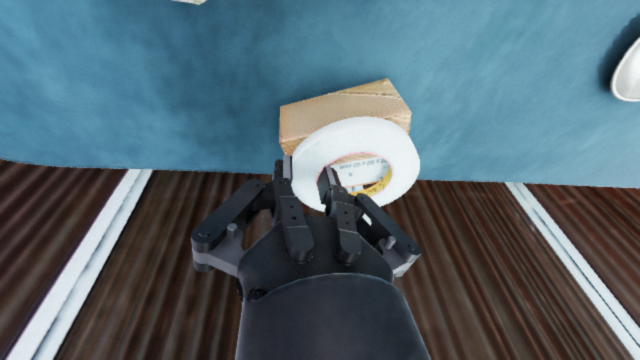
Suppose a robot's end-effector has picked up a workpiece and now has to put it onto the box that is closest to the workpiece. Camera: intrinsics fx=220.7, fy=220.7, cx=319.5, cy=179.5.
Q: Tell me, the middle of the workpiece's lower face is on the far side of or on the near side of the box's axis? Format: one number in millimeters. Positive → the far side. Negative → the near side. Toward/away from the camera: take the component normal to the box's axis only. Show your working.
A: Leading end at [351, 170], box at [348, 162]
Gap along the axis ≈ 6.4 mm
Pushed straight on, it lands at [350, 166]
Its miss has a component of 4.2 px to the far side
Scale that way ≈ 0.68 px/mm
Offset = 4.2 / 0.68 = 6.2 mm
=> 6.2

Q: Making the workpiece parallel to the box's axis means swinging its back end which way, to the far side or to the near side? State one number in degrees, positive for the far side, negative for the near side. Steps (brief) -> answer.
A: If it were straight, the workpiece would be seen about 50° from end-on
It's seen about 51° from end-on
Its back end leans 51 - 50 = 1° to the far side, so its leading end points to the near side
=> -1

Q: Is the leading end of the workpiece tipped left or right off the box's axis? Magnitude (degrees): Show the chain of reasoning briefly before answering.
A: Leading end at [351, 170]
10 mm back along its center line: [353, 178]
If it were straight, that would be at [353, 178]
The difference has a component of 0.3 px left
At about 1.06 px/mm, that's 0.3 / 1.06 = 0.3 mm
Its back end leans asin(0.3 / 10) = 2° that way, so its leading end points right
=> Right, 2°
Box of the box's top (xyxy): [277, 111, 412, 196]
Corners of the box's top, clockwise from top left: [277, 141], [412, 111], [404, 178], [304, 196]
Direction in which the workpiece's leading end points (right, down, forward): [-0.04, -0.79, 0.61]
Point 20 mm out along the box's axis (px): [351, 177]
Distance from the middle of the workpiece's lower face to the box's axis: 6.4 mm
